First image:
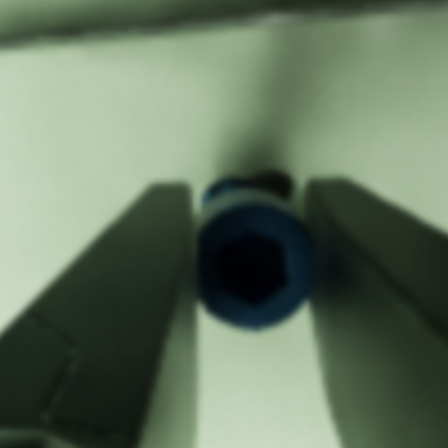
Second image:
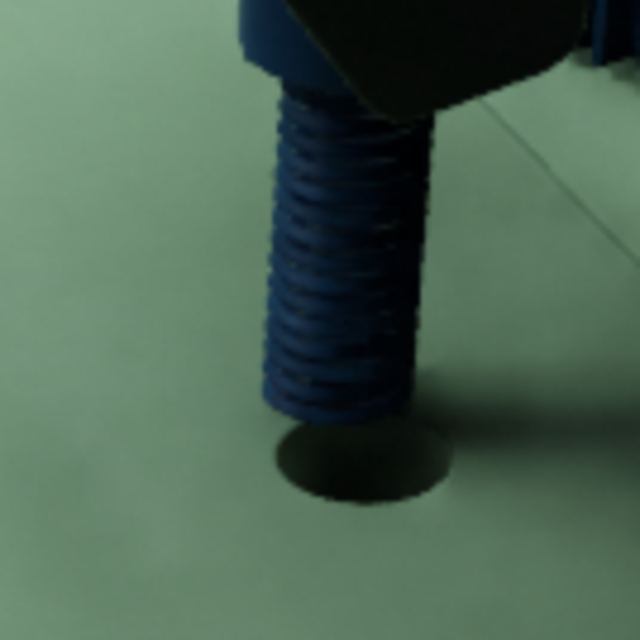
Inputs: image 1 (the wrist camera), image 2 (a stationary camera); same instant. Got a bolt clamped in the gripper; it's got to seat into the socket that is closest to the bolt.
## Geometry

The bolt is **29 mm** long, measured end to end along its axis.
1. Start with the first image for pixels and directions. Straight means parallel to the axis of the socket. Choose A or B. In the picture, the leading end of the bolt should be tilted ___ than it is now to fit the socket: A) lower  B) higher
B
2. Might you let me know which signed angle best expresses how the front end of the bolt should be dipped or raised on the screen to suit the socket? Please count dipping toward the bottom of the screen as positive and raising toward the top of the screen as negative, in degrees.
-2°
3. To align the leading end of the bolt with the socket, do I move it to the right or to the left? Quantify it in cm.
Right, 0.51 cm
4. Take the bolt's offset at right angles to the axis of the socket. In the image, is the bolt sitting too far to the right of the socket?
No
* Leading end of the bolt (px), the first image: (232, 208)
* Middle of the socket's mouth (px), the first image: (272, 206)
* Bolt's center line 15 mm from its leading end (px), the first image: (241, 236)
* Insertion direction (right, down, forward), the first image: [-0.03, -0.10, 0.99]
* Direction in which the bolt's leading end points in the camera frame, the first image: [-0.03, -0.07, 1.00]
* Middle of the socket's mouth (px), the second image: (364, 456)
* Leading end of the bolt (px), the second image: (337, 389)
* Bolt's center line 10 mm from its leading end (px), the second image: (347, 224)
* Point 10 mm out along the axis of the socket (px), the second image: (369, 290)
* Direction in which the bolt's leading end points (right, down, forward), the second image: [0.00, 0.84, 0.54]
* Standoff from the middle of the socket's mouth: 0.11 cm
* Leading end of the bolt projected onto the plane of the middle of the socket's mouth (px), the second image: (336, 408)
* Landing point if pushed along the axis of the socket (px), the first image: (231, 206)
